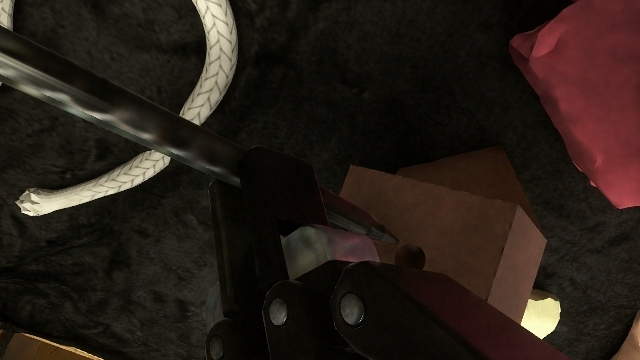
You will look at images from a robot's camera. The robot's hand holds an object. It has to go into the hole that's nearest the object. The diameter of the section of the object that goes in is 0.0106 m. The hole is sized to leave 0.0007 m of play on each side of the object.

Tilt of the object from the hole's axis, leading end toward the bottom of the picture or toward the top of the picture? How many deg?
0 degrees

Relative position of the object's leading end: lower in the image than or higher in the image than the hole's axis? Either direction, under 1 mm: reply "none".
higher

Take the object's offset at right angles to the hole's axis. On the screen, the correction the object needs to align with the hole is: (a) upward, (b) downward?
(b) downward

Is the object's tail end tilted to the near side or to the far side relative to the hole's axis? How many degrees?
far side, 18 degrees

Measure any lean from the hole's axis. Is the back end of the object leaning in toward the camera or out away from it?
away

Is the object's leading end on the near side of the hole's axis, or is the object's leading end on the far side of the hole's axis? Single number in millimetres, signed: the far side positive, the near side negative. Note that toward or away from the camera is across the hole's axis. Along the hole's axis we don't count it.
-0.3

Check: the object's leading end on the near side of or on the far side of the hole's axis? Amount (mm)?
near side, 0.3 mm

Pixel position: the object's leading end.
(397, 242)

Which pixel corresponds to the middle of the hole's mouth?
(409, 260)

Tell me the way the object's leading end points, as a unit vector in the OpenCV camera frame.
[0.74, 0.38, 0.56]

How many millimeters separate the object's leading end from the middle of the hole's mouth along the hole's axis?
15.7 mm

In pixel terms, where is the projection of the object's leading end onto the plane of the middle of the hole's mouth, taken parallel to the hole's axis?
(414, 250)
